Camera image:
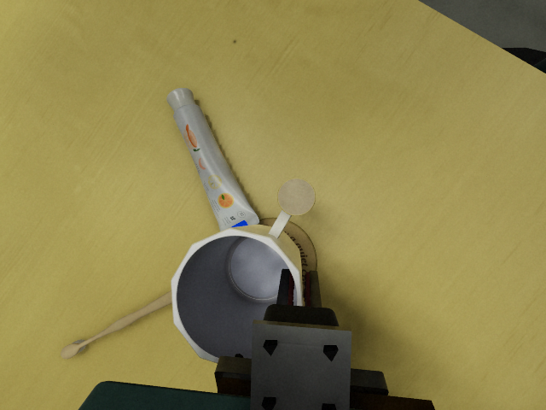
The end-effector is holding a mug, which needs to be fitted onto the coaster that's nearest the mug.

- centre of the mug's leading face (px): (261, 265)
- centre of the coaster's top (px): (272, 261)
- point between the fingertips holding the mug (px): (299, 280)
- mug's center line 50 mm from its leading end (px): (252, 276)
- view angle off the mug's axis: 14°
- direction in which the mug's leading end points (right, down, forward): [0.11, 0.06, 0.99]
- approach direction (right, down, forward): [0.12, 0.04, 0.99]
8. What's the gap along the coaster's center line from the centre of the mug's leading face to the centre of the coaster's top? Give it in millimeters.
Can't tell exactly when looking along the axis: about 16 to 45 mm. A side view would settle it.
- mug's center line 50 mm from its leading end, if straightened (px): (251, 277)
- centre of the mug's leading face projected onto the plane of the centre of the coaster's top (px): (265, 260)
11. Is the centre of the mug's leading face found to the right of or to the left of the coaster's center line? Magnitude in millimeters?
left, 8 mm
